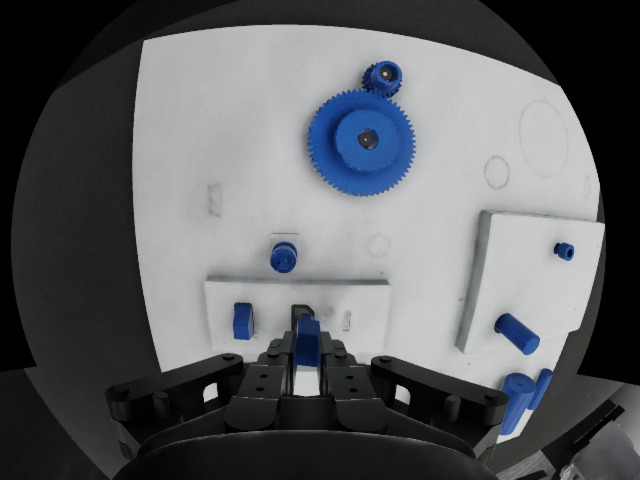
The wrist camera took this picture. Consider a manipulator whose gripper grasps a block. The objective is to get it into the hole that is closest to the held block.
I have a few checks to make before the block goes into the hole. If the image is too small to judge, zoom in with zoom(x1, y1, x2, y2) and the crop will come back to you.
zoom(260, 280, 360, 380)
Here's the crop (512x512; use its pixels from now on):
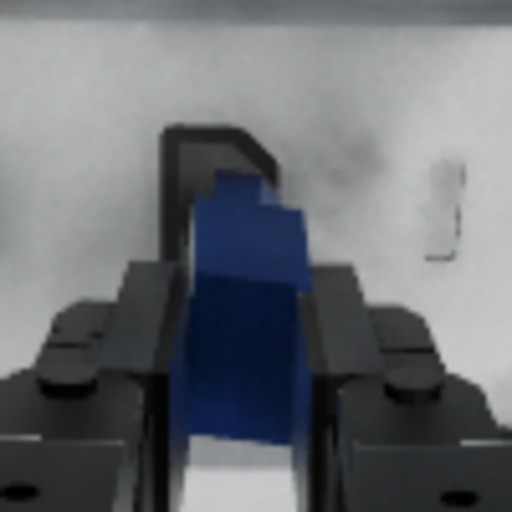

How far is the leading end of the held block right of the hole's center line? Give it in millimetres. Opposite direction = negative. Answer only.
2.6

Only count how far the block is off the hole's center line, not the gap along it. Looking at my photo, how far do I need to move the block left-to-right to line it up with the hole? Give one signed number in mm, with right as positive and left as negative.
-2.6 mm
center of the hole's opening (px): (219, 211)
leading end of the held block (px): (240, 235)
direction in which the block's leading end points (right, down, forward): [-0.04, -0.21, 0.98]
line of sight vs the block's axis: 29°
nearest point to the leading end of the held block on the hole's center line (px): (219, 222)
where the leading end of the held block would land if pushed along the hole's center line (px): (240, 225)
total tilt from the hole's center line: 1°
